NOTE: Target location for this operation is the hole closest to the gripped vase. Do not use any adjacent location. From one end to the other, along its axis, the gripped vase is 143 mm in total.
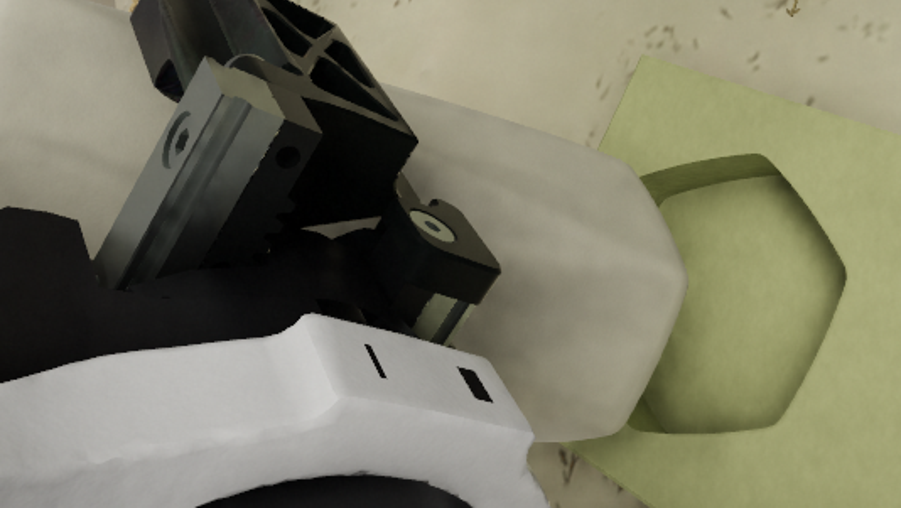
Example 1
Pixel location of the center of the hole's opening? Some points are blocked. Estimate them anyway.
(696, 292)

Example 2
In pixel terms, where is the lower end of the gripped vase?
(568, 302)

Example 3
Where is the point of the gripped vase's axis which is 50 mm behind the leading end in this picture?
(413, 251)

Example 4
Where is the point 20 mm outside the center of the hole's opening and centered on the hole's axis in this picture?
(657, 276)

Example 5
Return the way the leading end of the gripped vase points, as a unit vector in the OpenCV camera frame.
[0.69, 0.28, 0.67]

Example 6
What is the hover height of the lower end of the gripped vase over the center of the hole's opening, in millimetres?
19.8 mm

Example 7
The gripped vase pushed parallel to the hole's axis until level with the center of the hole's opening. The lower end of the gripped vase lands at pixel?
(610, 315)

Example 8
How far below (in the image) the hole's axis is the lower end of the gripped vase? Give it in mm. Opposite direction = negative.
+13.1

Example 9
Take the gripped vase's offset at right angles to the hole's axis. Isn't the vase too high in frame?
No

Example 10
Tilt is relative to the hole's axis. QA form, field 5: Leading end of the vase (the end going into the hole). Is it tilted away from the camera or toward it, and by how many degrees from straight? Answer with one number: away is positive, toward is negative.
-8°

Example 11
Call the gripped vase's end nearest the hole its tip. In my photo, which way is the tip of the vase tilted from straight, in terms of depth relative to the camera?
Toward the camera

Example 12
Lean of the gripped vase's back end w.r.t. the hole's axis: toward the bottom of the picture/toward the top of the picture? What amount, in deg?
0°

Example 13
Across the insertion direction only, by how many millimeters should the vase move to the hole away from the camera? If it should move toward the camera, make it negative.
-22.1 mm

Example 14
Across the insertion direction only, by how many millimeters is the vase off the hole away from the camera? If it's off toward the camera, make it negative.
+22.1 mm
